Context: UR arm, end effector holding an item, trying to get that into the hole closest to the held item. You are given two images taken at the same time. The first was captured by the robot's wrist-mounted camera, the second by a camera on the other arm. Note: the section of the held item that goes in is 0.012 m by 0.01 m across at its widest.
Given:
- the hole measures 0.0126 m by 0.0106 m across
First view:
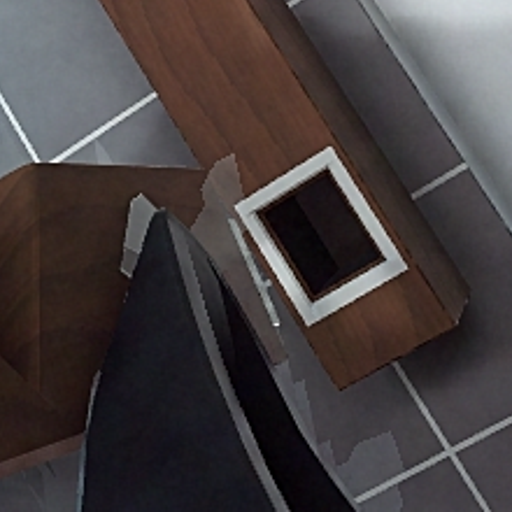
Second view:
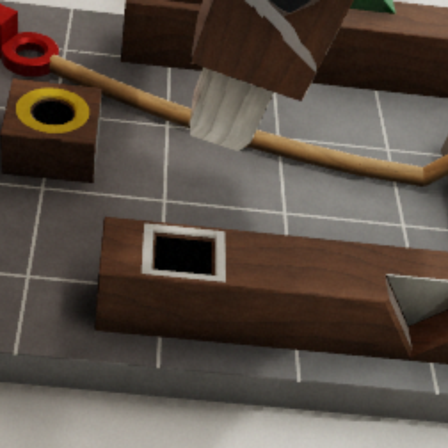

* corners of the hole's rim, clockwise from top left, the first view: [256, 213], [327, 169], [384, 260], [311, 303]
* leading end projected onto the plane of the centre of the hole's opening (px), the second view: [193, 242]
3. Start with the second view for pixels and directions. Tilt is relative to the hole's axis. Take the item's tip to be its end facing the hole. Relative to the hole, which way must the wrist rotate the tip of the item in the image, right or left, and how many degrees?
Right, 11 degrees
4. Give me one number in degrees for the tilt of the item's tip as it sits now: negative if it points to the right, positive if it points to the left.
+11°
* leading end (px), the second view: [215, 131]
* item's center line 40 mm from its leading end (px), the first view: [52, 319]
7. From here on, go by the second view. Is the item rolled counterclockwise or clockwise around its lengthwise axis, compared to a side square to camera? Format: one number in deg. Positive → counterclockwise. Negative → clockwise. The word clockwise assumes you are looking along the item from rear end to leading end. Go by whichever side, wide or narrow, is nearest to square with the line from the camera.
+10
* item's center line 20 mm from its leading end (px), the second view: [258, 32]
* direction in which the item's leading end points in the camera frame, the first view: [0.42, 0.16, 0.89]
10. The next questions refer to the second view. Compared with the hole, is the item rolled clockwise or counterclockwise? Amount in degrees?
clockwise, 5°
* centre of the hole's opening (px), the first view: [319, 236]
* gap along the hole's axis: 28 mm
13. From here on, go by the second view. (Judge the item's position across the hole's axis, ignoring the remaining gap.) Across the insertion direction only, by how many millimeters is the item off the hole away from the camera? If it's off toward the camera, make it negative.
+3 mm
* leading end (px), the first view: [229, 286]
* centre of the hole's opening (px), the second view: [184, 252]
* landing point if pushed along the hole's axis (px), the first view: [290, 235]
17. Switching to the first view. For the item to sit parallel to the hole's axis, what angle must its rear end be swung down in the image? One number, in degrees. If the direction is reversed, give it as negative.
+9
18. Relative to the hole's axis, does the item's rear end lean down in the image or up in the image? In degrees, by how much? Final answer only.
up, 9°
